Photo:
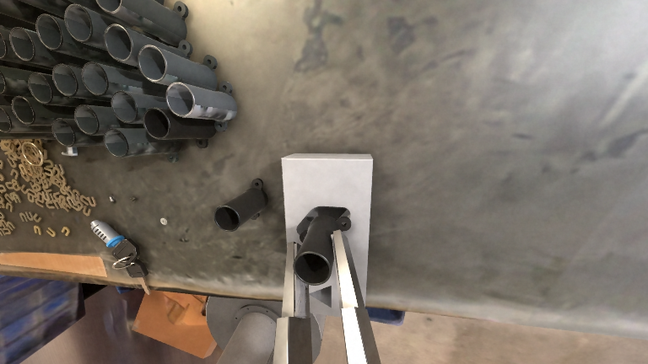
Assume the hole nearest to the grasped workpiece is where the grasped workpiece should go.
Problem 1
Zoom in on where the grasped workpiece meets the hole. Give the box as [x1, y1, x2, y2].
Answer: [280, 180, 380, 280]
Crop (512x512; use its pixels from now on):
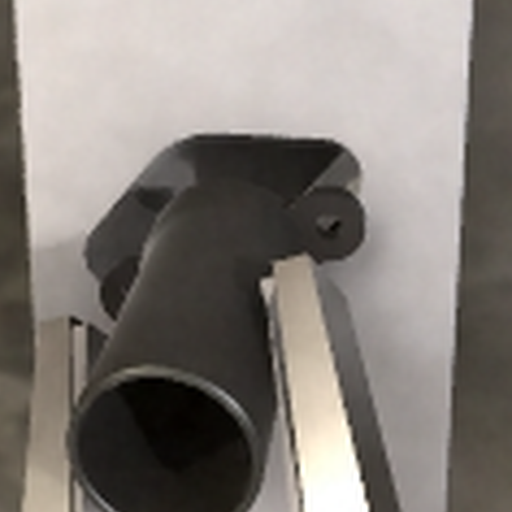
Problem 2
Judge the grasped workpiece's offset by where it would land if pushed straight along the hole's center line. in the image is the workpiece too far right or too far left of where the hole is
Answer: too far right
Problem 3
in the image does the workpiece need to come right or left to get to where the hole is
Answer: left
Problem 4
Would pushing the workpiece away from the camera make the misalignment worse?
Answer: Yes
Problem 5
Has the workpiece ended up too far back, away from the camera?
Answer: Yes
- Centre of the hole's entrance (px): (218, 217)
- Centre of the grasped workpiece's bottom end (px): (231, 253)
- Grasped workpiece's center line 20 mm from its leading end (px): (206, 328)
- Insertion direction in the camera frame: [0.16, -0.25, 0.95]
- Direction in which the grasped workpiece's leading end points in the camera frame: [0.17, -0.25, 0.95]
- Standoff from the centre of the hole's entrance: 0.5 mm
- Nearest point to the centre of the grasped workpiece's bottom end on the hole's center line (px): (217, 219)
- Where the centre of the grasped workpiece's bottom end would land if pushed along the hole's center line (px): (231, 252)
